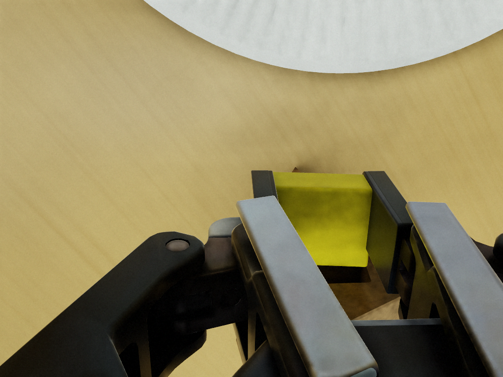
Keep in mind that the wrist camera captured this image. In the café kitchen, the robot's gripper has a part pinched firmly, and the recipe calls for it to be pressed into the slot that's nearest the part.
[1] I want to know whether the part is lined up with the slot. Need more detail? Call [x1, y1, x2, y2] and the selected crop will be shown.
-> [250, 120, 450, 320]
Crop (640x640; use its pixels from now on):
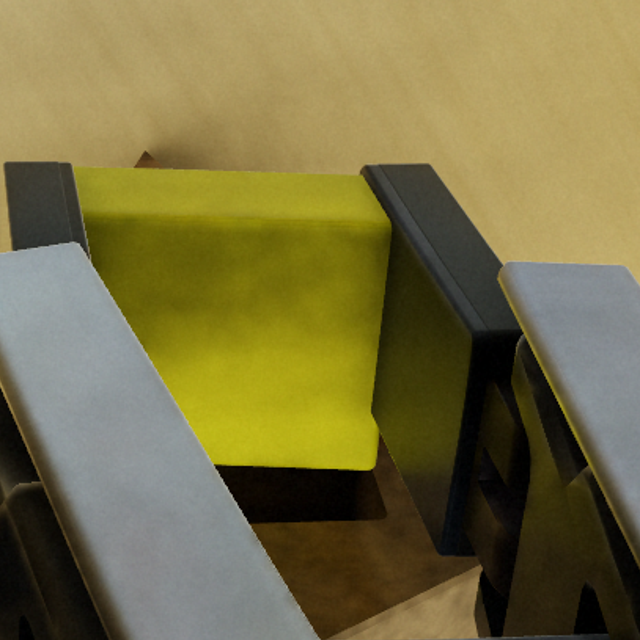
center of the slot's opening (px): (214, 481)
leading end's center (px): (209, 434)
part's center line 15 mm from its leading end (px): (219, 304)
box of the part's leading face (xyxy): [52, 398, 376, 474]
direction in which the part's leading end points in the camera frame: [-0.01, 0.91, 0.41]
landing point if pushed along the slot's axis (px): (207, 476)

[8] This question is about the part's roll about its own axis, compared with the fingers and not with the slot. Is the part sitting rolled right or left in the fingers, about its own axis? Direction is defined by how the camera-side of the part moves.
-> left

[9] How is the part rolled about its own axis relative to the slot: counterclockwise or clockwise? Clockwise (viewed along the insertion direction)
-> clockwise

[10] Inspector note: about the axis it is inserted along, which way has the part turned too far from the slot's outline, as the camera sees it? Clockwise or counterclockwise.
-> clockwise

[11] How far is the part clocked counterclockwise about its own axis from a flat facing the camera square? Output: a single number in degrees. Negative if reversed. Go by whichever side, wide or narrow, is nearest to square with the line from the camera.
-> +6

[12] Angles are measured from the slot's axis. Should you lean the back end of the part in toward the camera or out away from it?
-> toward

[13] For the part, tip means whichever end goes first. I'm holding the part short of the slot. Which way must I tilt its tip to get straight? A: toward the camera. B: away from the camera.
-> B

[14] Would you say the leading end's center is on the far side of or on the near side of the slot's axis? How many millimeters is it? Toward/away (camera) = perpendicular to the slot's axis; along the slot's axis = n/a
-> 1 mm to the far side

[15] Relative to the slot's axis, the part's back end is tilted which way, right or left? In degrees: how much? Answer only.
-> 1° right
